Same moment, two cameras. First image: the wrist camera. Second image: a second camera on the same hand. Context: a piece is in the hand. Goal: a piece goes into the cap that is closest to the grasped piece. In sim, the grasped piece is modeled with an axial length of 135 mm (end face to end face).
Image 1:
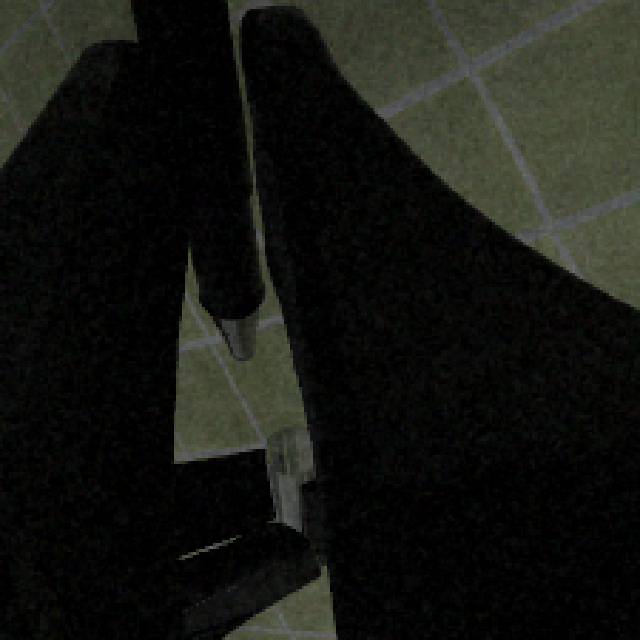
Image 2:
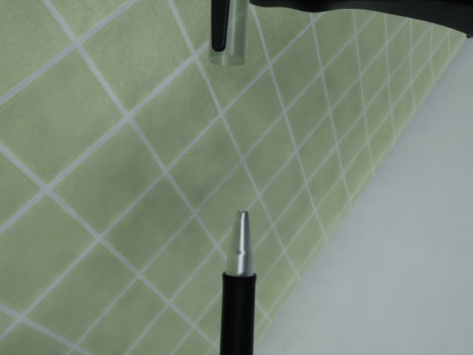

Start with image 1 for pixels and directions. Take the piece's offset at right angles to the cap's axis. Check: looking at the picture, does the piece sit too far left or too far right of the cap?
Too far left
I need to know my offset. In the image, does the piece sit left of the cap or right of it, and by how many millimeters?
Left of it, 5.4 mm
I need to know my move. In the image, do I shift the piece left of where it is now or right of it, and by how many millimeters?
Right of it, 5.4 mm
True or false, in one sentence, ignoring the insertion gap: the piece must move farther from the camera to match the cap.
True, it must move farther from the camera.
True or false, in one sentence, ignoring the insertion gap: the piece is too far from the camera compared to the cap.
False, it is not too far from the camera.
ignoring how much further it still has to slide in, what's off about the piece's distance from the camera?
it's too close
